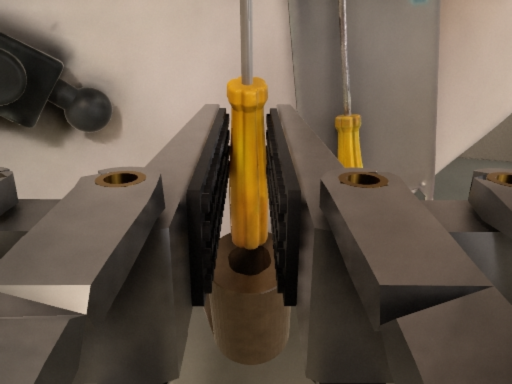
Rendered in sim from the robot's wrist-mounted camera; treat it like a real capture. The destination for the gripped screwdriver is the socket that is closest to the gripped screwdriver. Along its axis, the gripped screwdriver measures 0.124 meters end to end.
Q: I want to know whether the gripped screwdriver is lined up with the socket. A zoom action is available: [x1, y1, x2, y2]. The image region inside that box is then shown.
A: [180, 120, 350, 290]
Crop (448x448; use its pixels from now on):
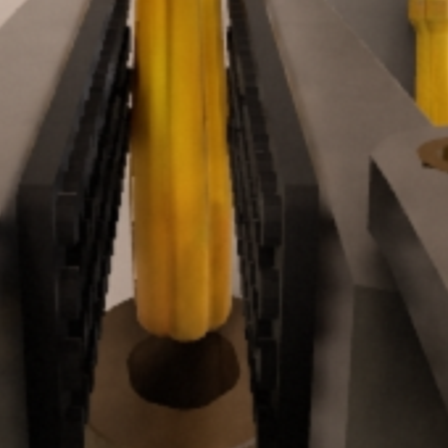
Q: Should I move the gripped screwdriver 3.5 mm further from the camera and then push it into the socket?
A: No. That move goes the wrong way. Shift the gripped screwdriver 3.5 mm nearer to the camera. Then slide it straight in.
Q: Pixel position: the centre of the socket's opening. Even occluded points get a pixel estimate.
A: [183, 366]
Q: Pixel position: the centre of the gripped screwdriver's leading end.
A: [182, 316]
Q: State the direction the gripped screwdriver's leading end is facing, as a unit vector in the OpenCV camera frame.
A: [0.00, 0.79, 0.62]
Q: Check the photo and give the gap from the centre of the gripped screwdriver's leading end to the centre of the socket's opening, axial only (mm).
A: 5.8 mm
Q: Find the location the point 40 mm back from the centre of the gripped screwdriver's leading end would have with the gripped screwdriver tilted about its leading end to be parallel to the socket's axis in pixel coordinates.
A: [175, 57]
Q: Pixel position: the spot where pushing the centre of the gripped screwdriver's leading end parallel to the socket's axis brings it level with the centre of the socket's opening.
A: [183, 346]
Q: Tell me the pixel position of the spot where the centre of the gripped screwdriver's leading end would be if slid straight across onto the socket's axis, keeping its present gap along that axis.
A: [182, 335]
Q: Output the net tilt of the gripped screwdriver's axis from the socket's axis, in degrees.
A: 0.8 deg
